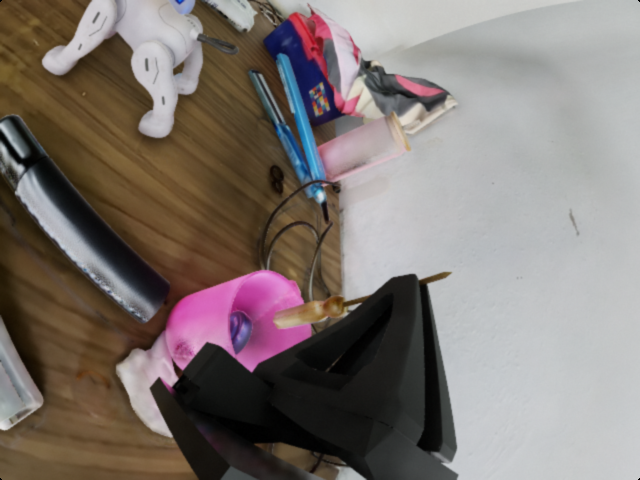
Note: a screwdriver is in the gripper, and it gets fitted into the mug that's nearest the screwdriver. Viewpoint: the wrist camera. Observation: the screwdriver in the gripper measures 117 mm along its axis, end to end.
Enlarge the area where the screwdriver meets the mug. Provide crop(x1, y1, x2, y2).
crop(150, 170, 400, 420)
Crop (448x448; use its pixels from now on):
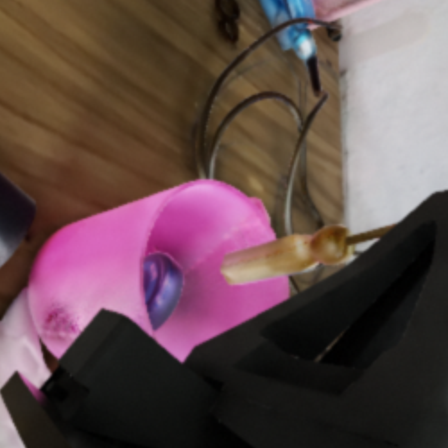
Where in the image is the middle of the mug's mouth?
[225, 285]
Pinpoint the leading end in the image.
[229, 269]
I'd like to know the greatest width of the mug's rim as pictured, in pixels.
207
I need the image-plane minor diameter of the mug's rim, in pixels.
141
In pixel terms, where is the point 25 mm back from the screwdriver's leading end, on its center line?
[275, 259]
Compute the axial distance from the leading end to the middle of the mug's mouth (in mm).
3.1
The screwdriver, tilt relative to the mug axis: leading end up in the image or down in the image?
Down
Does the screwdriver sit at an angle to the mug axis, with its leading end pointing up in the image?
No
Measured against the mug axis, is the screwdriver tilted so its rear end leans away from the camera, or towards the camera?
Towards
